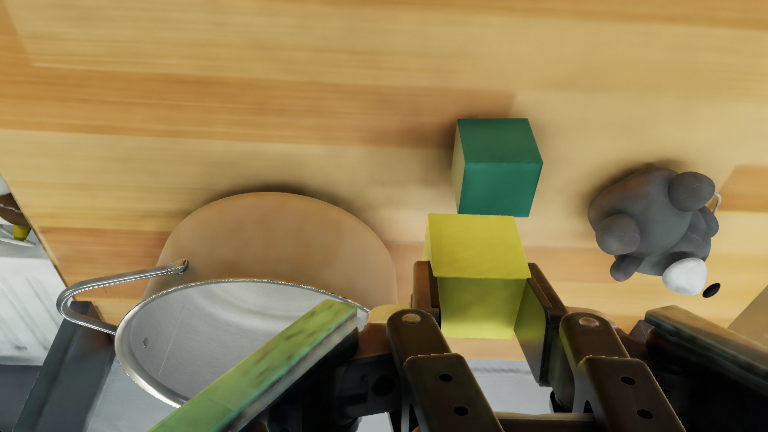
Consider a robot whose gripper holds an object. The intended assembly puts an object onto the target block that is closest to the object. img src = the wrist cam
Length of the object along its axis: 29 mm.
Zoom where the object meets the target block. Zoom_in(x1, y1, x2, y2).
zoom_in(320, 80, 570, 330)
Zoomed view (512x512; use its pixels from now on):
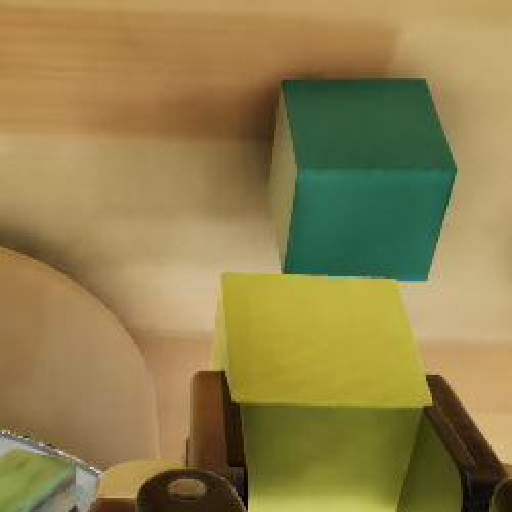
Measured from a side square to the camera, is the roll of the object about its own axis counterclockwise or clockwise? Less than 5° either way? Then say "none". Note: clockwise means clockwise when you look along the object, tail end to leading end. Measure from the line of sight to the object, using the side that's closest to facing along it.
clockwise
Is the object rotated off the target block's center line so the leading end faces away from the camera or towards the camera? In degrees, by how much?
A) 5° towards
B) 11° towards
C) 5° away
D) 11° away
C
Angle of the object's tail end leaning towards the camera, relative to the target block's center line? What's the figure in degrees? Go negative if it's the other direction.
5
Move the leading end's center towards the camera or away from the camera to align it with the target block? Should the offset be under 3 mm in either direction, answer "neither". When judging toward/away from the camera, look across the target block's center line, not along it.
away
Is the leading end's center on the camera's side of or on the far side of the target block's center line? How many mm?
camera's side, 5.1 mm
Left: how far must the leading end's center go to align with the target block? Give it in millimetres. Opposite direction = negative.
-15.8
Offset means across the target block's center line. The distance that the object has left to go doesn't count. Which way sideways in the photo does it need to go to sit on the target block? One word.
right
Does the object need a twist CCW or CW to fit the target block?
It needs a 3° twist CCW.
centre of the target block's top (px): (366, 229)
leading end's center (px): (296, 338)
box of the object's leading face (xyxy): [205, 270, 397, 399]
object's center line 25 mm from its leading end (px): (315, 449)
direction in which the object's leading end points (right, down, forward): [0.00, -0.64, 0.77]
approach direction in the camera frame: [-0.01, -0.71, 0.71]
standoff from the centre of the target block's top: 28.2 mm
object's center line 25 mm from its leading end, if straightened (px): (315, 458)
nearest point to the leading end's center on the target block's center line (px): (392, 340)
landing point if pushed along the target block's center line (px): (279, 227)
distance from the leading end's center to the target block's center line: 16.6 mm
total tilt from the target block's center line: 5°
